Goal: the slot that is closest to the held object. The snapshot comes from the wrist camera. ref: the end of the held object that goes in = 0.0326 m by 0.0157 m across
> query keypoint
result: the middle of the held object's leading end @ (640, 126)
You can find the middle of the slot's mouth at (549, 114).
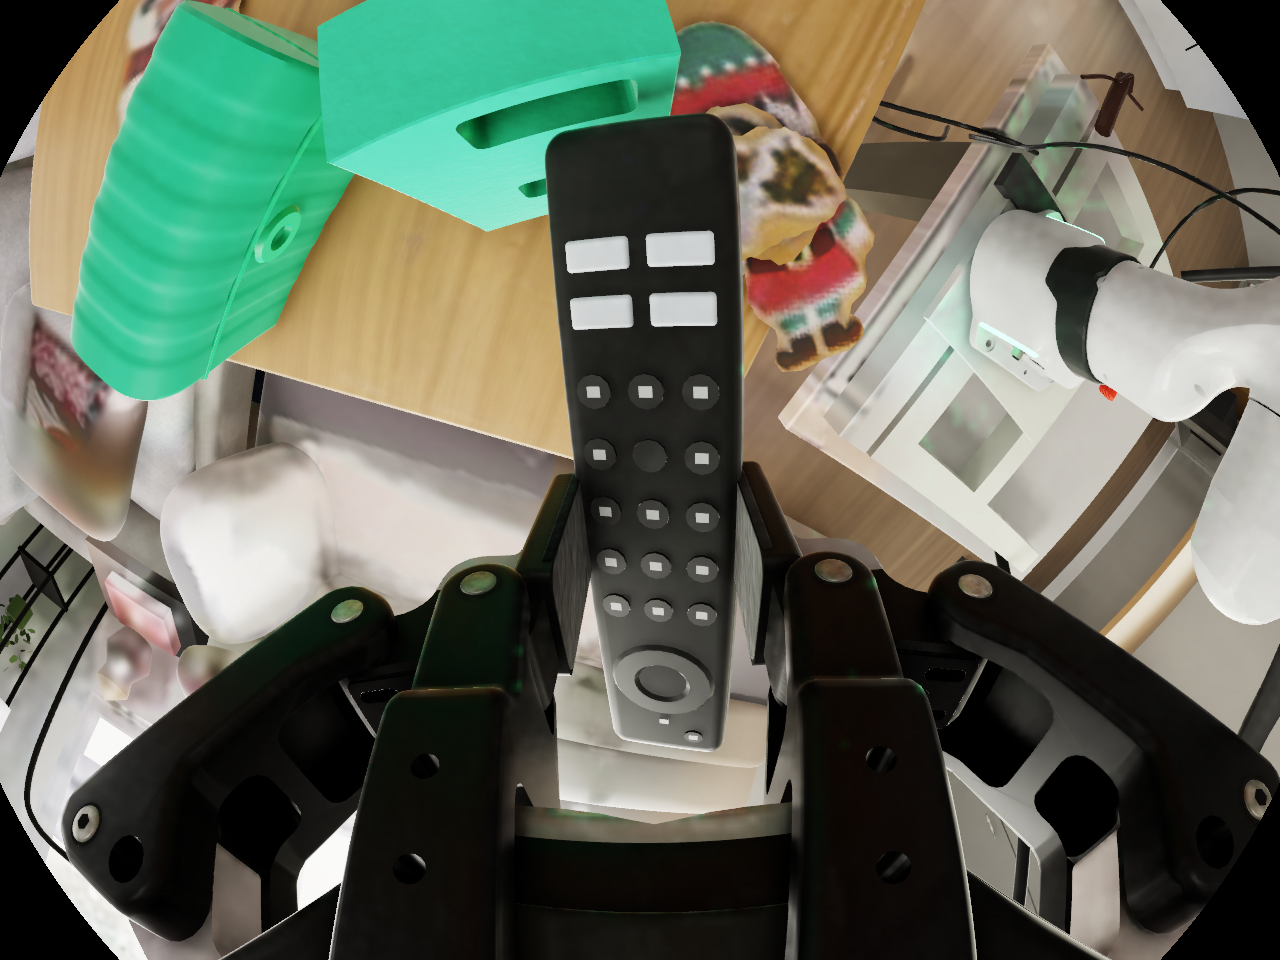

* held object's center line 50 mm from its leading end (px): (656, 391)
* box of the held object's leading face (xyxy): [545, 107, 728, 146]
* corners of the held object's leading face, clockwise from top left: (545, 130), (720, 107), (728, 130), (576, 146)
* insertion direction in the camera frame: [-0.20, -0.92, -0.33]
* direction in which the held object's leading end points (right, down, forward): [-0.06, -0.91, -0.42]
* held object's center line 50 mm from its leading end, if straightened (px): (696, 391)
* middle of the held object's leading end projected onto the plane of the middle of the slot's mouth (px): (631, 90)
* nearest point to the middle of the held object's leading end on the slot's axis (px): (557, 150)
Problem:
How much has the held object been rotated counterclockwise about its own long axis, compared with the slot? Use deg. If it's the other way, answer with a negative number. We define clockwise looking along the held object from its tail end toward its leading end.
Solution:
15
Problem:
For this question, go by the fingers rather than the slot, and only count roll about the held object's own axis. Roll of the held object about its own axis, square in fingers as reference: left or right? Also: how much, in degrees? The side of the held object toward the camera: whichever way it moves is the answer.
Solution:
left, 12°
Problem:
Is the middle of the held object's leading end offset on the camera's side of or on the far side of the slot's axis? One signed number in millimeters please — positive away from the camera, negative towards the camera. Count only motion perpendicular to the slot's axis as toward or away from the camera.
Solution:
-3.1
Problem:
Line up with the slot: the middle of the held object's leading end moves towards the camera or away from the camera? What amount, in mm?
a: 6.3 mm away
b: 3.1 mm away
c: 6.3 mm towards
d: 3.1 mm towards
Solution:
b
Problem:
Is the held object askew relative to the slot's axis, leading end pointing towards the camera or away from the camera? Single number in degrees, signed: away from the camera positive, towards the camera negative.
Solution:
-5
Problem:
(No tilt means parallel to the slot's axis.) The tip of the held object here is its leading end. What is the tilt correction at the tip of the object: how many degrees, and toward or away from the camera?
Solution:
5° away from the camera
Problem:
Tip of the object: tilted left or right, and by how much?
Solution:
Right by 8°
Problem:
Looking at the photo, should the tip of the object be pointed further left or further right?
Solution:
It should be pointed further left.
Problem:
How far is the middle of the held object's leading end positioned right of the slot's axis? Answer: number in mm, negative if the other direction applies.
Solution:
15.4
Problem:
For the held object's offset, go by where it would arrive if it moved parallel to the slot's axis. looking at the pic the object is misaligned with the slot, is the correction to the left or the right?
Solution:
to the left
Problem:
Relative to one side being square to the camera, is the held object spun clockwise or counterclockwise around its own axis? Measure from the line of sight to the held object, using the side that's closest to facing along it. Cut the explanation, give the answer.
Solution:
counterclockwise
